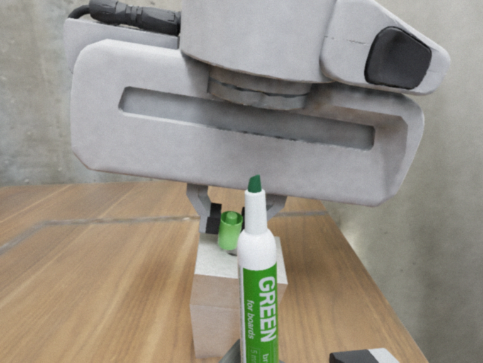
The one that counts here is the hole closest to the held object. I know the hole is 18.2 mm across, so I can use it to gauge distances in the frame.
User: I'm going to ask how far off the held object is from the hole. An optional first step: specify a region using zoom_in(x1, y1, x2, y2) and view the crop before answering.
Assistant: zoom_in(180, 180, 280, 280)
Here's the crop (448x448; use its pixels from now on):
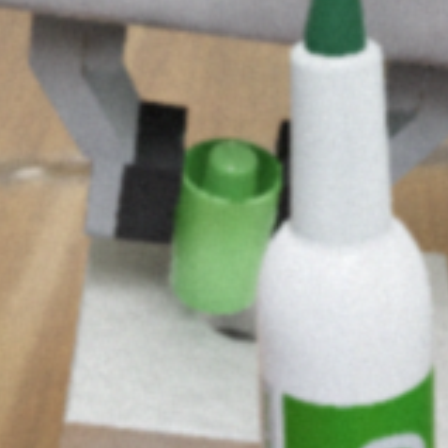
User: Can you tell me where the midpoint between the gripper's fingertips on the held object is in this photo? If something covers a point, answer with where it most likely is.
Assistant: [217, 233]
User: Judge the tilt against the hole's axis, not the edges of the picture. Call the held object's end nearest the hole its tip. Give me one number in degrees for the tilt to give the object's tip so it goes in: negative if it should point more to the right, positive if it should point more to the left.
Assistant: +3°
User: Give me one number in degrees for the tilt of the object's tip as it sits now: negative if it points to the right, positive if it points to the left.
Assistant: -3°
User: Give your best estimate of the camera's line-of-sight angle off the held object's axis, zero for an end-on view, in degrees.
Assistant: 48°
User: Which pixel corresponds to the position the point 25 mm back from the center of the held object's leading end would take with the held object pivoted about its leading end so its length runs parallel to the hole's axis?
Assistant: [240, 169]
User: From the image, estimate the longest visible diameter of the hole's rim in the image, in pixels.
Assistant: 105 px
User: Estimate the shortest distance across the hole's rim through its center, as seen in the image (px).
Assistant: 76 px
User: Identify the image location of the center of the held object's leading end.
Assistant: [215, 282]
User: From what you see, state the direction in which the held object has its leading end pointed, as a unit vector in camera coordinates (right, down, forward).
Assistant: [-0.13, 0.85, 0.50]
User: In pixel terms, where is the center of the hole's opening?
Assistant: [245, 301]
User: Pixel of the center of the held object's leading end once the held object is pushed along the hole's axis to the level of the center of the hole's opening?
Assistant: [212, 298]
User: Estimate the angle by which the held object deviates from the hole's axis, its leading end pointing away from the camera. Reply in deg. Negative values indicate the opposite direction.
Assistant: -1
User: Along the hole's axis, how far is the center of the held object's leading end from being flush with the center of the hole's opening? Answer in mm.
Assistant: 3.8 mm
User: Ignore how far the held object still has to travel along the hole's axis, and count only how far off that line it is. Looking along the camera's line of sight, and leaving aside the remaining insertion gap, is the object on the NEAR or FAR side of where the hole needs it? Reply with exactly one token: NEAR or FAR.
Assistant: NEAR
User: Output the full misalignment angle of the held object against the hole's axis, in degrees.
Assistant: 4°
